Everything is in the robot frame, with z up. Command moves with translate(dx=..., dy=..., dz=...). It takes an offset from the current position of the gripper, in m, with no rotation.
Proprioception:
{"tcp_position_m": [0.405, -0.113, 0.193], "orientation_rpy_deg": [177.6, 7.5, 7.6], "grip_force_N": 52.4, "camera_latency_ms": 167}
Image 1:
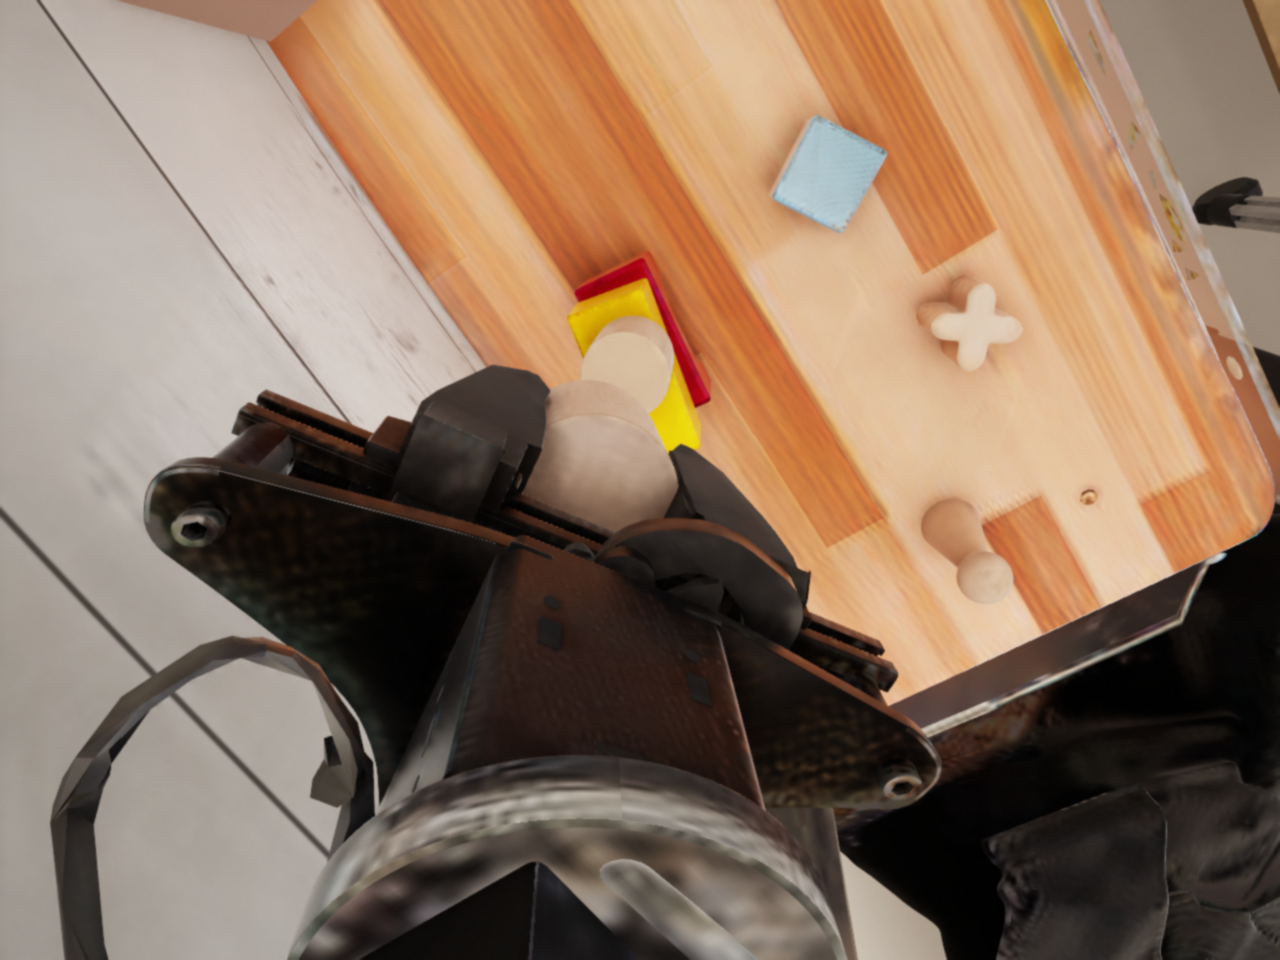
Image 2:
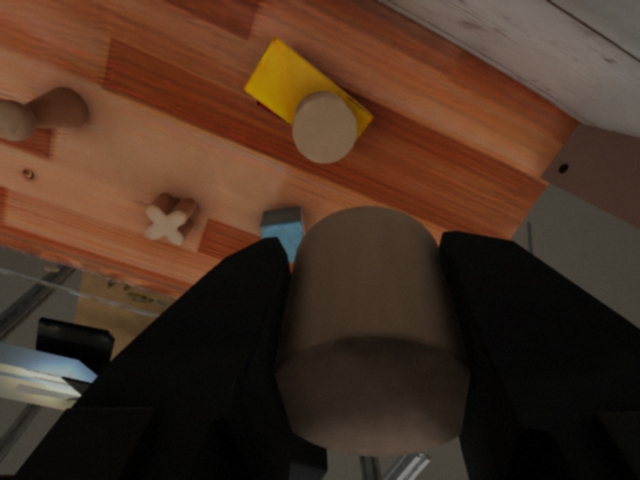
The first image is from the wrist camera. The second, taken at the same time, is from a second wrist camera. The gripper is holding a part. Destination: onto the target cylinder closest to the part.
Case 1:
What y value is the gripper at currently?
-0.113 m
